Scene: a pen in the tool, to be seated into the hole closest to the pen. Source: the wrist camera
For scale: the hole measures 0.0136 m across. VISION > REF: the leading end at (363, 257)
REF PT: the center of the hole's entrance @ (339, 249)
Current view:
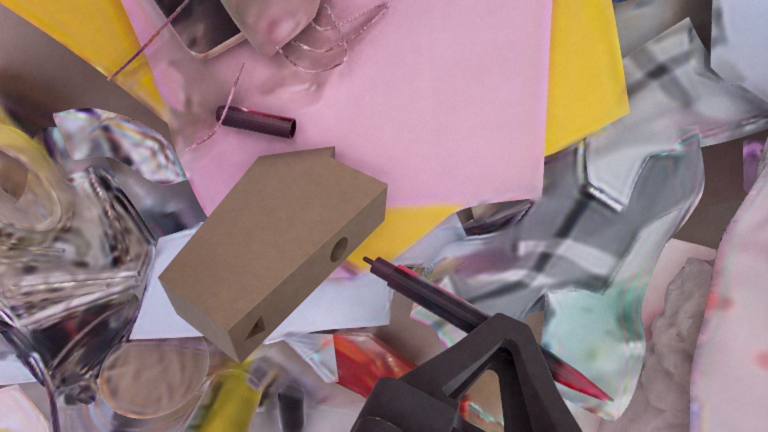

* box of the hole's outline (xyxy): [330, 236, 347, 262]
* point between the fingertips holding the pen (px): (507, 330)
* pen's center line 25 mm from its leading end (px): (407, 282)
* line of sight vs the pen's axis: 69°
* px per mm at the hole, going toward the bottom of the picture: 2.1
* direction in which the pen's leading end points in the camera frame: [-0.83, -0.43, 0.36]
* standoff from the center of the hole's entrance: 10.5 mm
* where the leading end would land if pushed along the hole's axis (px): (345, 248)
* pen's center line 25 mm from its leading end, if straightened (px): (407, 282)
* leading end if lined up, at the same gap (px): (356, 259)
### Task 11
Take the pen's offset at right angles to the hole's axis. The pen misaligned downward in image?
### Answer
No
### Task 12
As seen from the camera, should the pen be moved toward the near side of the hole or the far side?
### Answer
near
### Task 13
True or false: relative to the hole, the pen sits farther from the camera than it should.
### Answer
True
